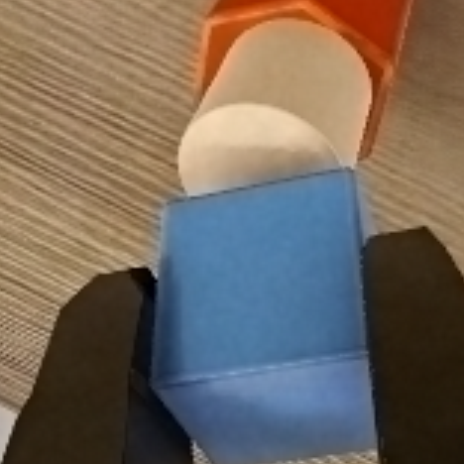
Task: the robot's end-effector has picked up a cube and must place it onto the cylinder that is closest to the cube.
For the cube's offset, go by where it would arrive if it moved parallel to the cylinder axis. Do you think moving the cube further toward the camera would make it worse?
No

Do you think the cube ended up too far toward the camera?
No

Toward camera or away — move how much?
1.8 mm toward the camera.

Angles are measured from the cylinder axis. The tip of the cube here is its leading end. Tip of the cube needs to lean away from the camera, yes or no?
Yes

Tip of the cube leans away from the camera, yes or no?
No

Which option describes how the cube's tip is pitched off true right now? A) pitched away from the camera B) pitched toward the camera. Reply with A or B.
B

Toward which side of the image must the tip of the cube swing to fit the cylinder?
Right

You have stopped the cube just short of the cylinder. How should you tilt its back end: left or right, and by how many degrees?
Left, 18°

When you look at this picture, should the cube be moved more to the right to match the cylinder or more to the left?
left

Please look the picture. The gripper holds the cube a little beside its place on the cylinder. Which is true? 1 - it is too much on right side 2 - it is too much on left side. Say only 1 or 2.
1
